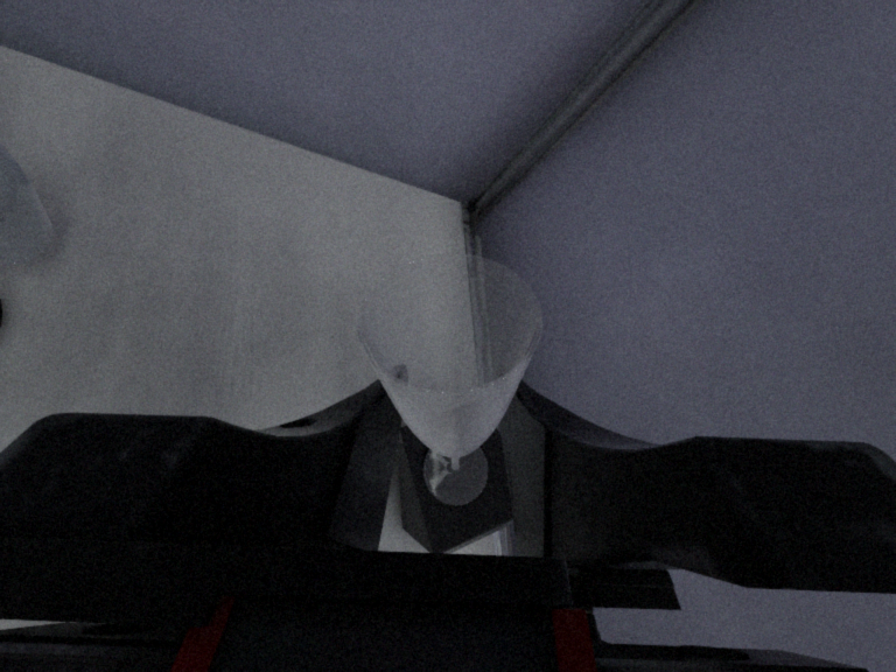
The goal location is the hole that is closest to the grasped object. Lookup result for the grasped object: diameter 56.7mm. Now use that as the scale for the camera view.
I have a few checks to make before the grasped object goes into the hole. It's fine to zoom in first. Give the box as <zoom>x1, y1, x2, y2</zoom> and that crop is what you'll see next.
<zoom>310, 230, 590, 510</zoom>
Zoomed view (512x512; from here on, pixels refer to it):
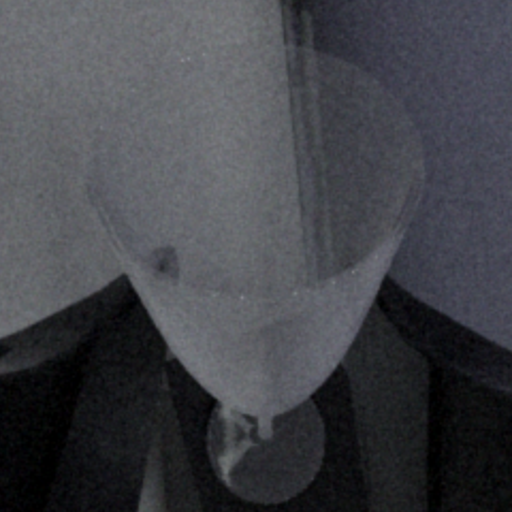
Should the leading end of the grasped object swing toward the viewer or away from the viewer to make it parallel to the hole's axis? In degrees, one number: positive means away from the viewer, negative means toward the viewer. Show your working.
If it were straight, the grasped object would be seen about 15° from end-on
It's seen about 12° from end-on
Its rear end leans 15 - 12 = 3° toward the viewer, so its leading end points away from the viewer
Final answer: -3
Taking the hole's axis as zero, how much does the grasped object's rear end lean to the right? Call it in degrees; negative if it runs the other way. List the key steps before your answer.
Leading end at (265, 435)
50 mm back along its center line: (264, 406)
If it were straight, that would be at (264, 399)
The difference has a component of 0.8 px to the left
At about 2.46 px/mm, that's 0.8 / 2.46 = 0.3 mm
Its rear end leans asin(0.3 / 50) = 0° that way
Final answer: 0
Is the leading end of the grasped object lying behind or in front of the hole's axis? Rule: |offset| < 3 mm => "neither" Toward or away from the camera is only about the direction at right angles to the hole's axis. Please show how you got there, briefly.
Leading end at (265, 435), hole at (262, 418)
Gap along the axis ≈ 3.4 mm
Pushed straight in, it lands at (265, 437)
Its miss has a component of 19.3 px toward the viewer
Scale that way ≈ 2.14 px/mm
Offset = 19.3 / 2.14 = 9.0 mm
Final answer: In front
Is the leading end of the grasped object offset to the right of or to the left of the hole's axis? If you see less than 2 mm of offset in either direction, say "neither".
neither
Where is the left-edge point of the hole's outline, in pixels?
(205, 420)
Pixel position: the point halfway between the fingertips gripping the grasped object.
(258, 245)
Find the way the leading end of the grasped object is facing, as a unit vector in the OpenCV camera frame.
[0.03, 0.60, 0.80]
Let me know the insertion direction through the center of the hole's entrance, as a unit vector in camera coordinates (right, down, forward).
[0.03, 0.65, 0.76]
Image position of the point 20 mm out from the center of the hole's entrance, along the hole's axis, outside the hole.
(262, 404)
